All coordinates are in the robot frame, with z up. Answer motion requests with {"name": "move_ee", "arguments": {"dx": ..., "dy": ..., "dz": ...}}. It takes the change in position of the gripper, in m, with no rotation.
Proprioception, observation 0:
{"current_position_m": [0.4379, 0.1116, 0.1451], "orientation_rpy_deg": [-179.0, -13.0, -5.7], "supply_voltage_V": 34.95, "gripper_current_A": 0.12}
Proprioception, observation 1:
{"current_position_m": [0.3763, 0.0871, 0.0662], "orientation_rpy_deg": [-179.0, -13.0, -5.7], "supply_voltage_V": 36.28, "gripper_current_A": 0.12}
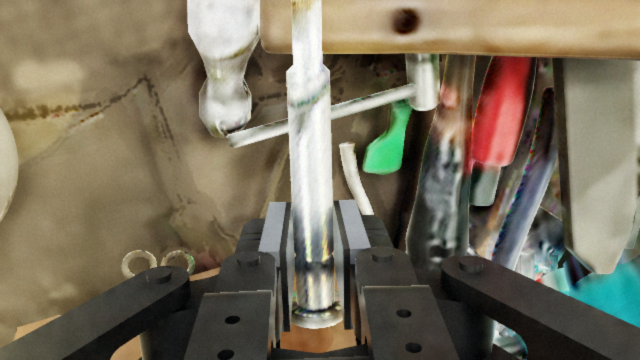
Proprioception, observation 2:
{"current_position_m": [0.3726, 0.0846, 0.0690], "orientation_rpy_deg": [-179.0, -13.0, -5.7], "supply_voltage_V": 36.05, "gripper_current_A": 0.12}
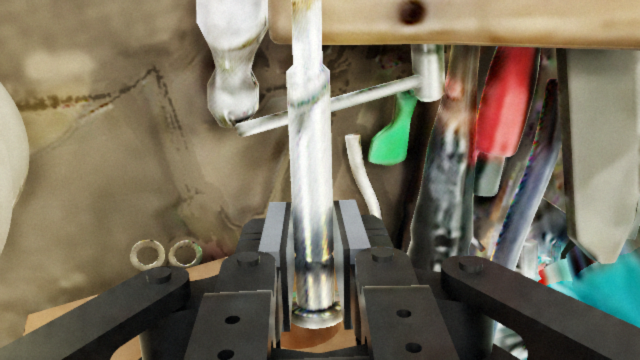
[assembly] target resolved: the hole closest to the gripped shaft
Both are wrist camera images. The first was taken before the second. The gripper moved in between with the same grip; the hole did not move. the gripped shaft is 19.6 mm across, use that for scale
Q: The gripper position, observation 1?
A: [0.3763, 0.0871, 0.0662]

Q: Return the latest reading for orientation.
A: [-179.0, -13.0, -5.7]
